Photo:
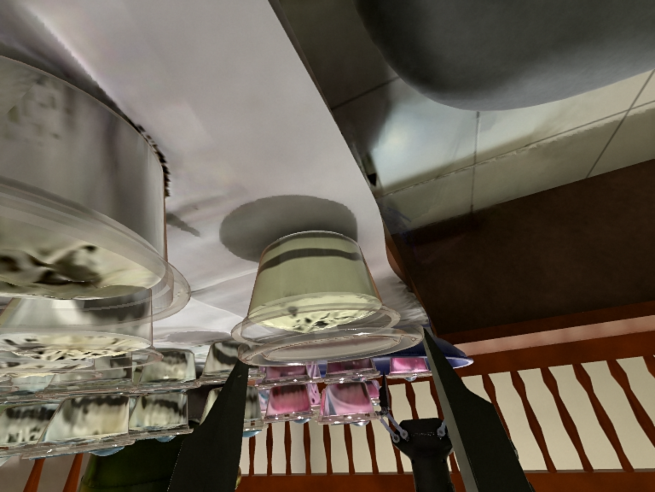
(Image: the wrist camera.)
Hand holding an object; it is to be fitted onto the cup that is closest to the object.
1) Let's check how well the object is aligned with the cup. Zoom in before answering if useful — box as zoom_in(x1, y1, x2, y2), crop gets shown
zoom_in(140, 152, 480, 492)
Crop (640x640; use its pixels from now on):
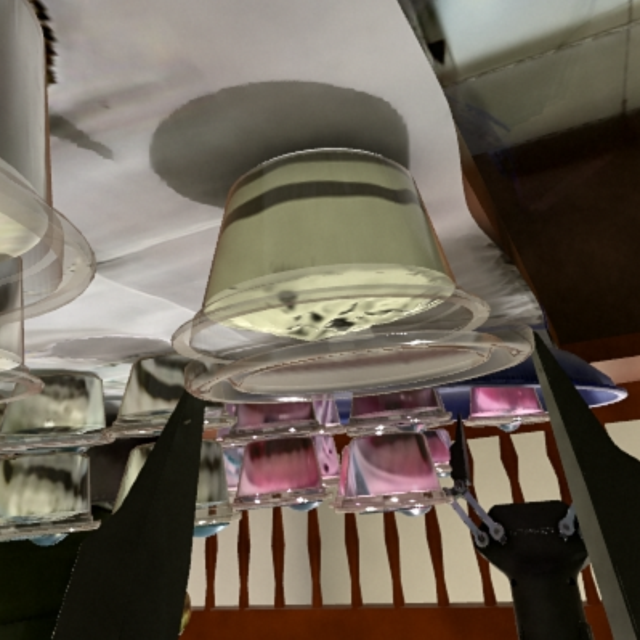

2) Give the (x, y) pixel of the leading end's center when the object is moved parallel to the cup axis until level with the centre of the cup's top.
(357, 330)

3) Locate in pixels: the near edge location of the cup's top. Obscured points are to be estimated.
(326, 296)

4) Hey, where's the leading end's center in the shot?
(360, 360)

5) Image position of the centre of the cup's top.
(334, 337)

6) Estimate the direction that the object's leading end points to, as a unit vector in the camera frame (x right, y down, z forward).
[-0.10, -0.87, 0.48]

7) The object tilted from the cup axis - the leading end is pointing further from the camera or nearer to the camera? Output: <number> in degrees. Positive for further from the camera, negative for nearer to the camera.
1

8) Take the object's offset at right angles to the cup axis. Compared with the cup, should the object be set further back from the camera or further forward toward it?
Further back

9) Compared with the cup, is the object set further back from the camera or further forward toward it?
Further forward

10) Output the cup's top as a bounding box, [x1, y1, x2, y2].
[169, 292, 491, 365]

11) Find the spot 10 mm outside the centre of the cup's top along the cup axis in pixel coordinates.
(338, 379)

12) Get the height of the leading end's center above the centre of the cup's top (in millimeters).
6.9

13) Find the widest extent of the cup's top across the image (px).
324

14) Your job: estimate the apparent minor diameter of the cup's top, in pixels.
65
